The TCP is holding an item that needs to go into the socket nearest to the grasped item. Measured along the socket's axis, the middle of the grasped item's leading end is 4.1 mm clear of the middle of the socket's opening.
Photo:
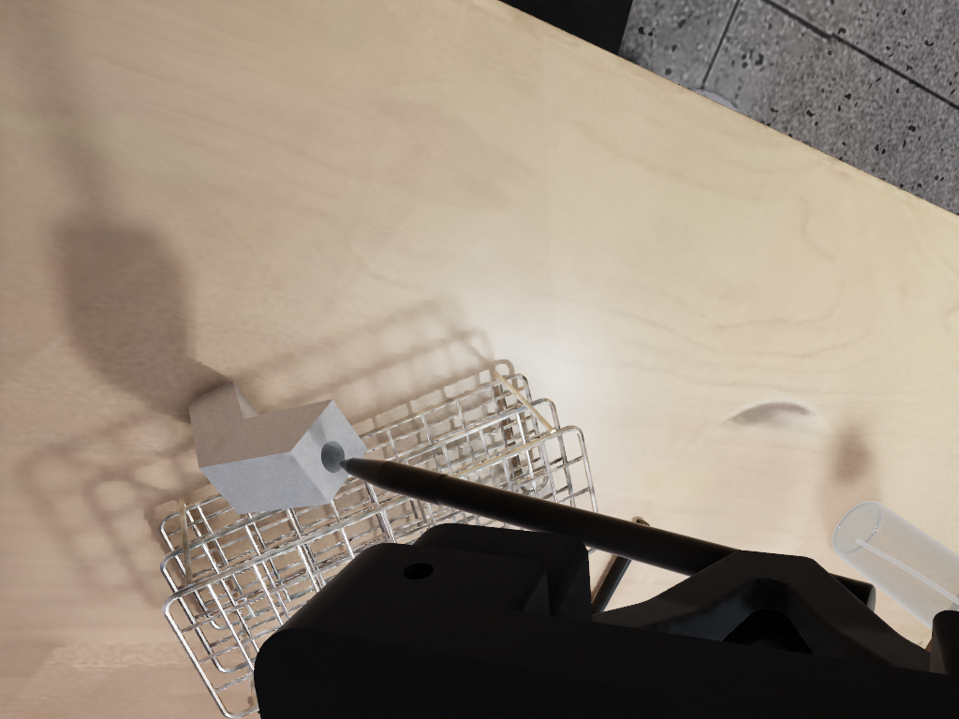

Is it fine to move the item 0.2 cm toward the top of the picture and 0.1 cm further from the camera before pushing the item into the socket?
Not yet. Tilt the item's rear end 16° toward the top of the picture and 5° further from the camera, pivoting on its leading end. Then make that move, and slide it straight in.
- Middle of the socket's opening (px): (333, 456)
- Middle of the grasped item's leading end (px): (341, 463)
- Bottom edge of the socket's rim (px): (335, 472)
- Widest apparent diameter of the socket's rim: 33 px
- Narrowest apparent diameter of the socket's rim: 24 px
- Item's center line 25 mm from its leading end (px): (400, 479)
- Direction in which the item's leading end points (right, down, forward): [-0.76, -0.09, 0.64]
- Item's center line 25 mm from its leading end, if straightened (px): (404, 453)
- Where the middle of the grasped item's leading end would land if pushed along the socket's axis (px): (332, 464)
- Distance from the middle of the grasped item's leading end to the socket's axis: 0.3 cm
